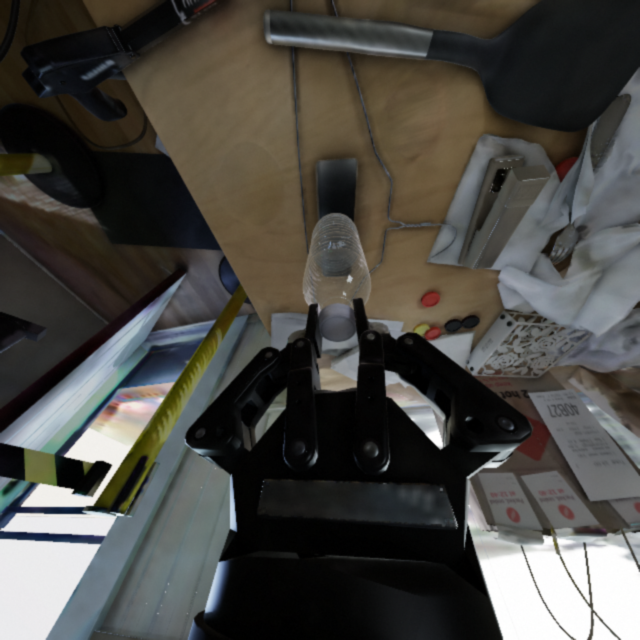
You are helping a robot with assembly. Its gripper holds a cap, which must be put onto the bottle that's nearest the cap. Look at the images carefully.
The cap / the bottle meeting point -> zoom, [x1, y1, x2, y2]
[280, 260, 380, 360]
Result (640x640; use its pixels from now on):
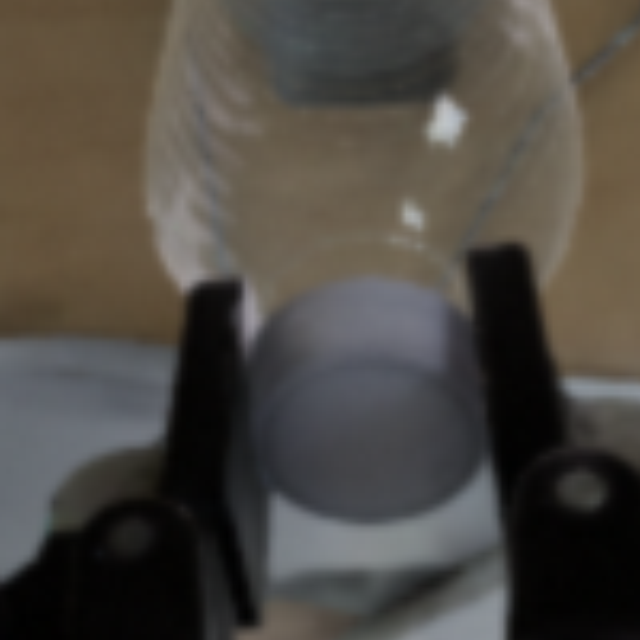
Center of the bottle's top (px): [364, 332]
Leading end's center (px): [366, 374]
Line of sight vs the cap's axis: 40 degrees
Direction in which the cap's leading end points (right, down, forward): [0.05, -0.65, 0.76]
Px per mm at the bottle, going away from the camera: 6.5
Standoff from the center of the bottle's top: 10.1 mm
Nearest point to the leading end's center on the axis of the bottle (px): [366, 384]
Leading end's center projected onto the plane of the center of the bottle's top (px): [365, 322]
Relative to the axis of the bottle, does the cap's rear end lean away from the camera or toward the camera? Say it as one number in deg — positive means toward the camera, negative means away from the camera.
-1
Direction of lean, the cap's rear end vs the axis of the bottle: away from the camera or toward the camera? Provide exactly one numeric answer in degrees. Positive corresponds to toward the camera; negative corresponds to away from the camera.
-1
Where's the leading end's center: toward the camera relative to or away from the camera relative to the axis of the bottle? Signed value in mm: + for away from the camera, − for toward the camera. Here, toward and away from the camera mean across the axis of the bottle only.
-1.5
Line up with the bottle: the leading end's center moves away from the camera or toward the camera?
Away
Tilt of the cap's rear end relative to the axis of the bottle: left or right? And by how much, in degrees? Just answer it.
0 degrees
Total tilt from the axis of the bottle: 1 degree
